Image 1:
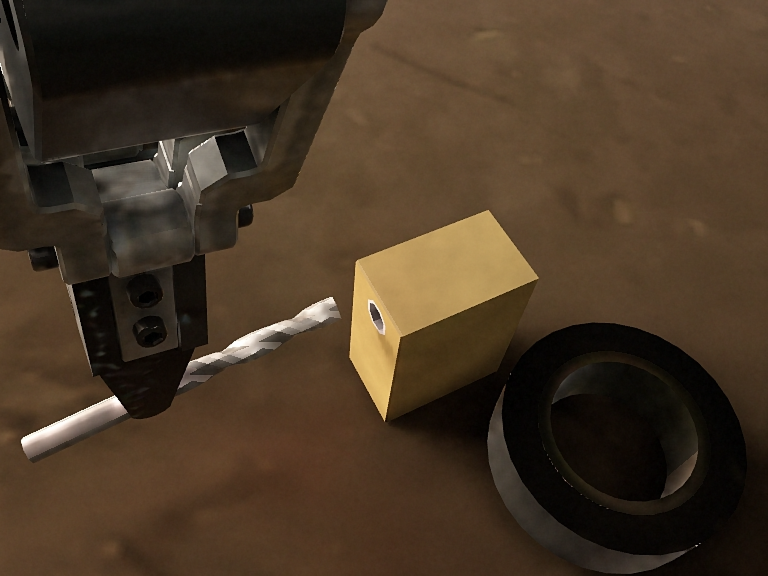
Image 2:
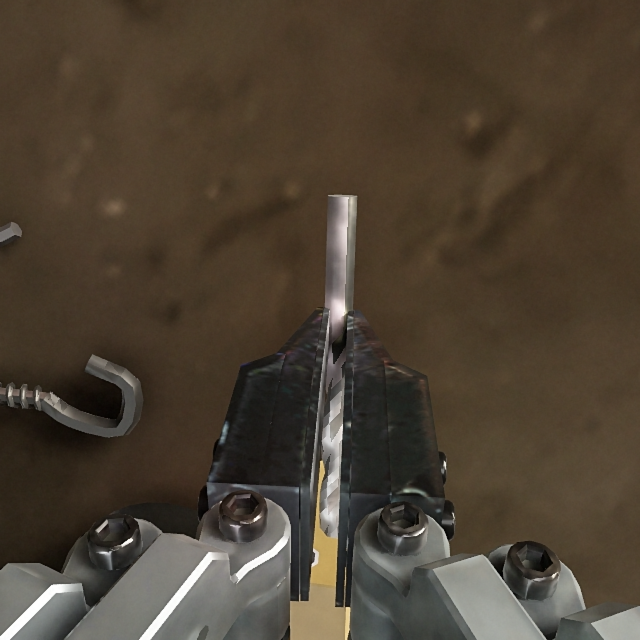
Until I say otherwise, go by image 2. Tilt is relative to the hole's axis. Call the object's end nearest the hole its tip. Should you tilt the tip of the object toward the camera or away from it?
away
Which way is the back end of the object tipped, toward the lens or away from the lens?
Away from the lens
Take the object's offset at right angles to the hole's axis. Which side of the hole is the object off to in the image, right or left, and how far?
Right, 6.9 mm
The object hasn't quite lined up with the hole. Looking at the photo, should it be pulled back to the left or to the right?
It should be pulled back to the left.
